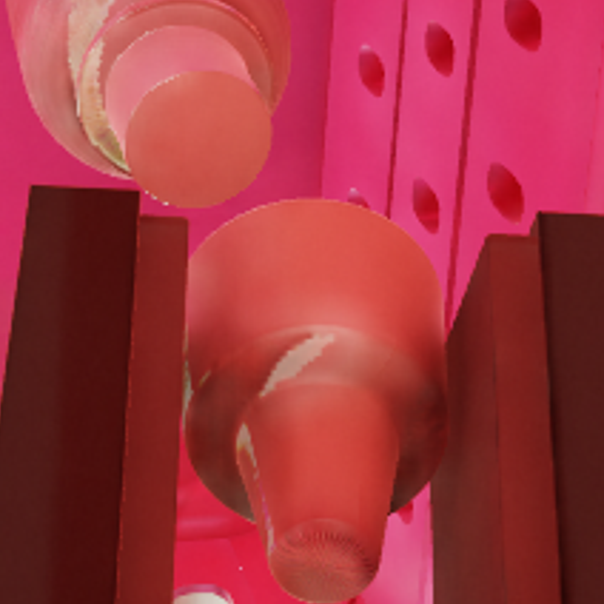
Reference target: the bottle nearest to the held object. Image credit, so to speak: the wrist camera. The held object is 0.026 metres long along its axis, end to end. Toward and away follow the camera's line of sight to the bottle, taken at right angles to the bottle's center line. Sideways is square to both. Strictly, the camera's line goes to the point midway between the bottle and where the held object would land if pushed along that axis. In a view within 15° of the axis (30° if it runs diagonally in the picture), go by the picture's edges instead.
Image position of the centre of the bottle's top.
(198, 140)
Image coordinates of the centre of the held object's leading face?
(307, 305)
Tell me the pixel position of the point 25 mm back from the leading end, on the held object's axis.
(324, 560)
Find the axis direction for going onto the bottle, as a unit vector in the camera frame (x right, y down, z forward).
[-0.19, -0.32, 0.93]
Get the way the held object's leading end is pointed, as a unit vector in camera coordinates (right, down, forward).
[0.01, -0.45, 0.89]
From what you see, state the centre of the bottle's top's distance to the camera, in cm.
16.9 cm
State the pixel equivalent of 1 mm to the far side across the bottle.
10.6
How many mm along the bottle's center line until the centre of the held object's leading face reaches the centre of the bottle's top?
30.8 mm
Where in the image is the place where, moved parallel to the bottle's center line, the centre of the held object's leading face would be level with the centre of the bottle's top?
(222, 132)
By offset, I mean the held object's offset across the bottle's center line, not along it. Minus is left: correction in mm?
-2.1 mm
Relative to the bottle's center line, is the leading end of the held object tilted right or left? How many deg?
Right, 13°
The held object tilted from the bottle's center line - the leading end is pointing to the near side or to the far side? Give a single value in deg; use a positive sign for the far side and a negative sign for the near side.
-3
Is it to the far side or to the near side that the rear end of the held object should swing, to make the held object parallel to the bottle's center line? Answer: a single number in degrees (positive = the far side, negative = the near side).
-3
